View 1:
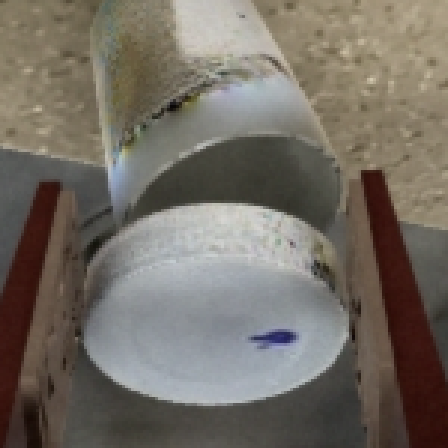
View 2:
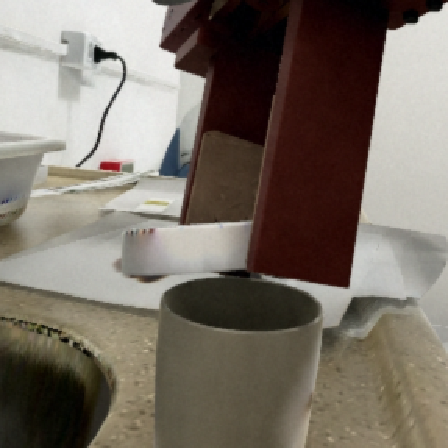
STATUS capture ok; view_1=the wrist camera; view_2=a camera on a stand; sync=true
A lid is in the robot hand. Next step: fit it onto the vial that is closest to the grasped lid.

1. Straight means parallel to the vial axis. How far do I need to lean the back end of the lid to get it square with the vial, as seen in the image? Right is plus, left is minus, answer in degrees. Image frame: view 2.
8°
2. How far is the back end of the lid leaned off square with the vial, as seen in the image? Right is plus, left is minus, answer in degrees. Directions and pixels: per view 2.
-8°
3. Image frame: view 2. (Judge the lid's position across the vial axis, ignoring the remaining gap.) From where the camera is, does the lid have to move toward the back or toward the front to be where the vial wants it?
front
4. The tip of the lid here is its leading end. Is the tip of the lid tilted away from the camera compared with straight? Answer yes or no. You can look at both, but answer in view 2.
no
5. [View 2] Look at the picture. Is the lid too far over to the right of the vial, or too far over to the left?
left
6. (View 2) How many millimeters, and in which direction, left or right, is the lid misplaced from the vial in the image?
7.9 mm, left
